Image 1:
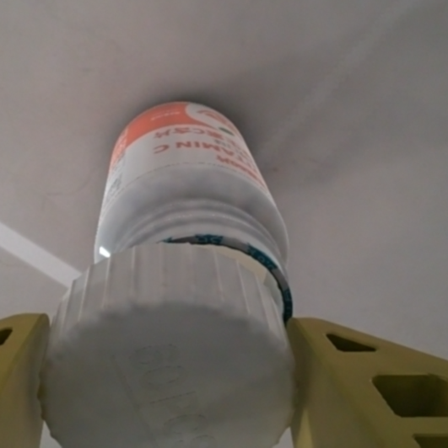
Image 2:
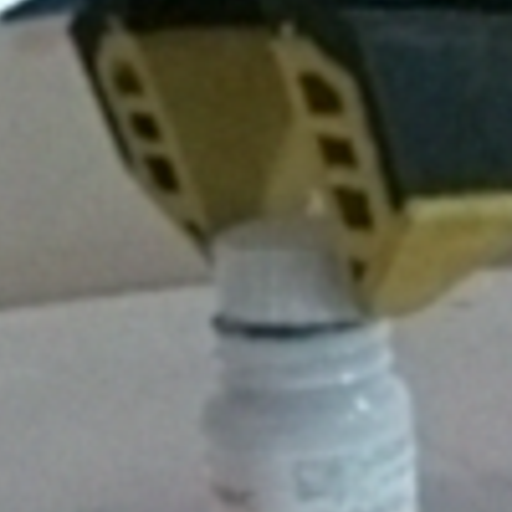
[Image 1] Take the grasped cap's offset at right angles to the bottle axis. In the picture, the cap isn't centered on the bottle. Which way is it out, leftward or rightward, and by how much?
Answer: Leftward, 6 mm
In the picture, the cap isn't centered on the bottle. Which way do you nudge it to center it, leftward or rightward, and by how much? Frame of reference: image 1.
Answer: Rightward, 6 mm
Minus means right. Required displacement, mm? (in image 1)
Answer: -6 mm
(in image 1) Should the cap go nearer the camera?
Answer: Yes
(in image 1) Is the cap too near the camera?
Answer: No
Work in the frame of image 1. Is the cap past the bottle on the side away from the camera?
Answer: Yes
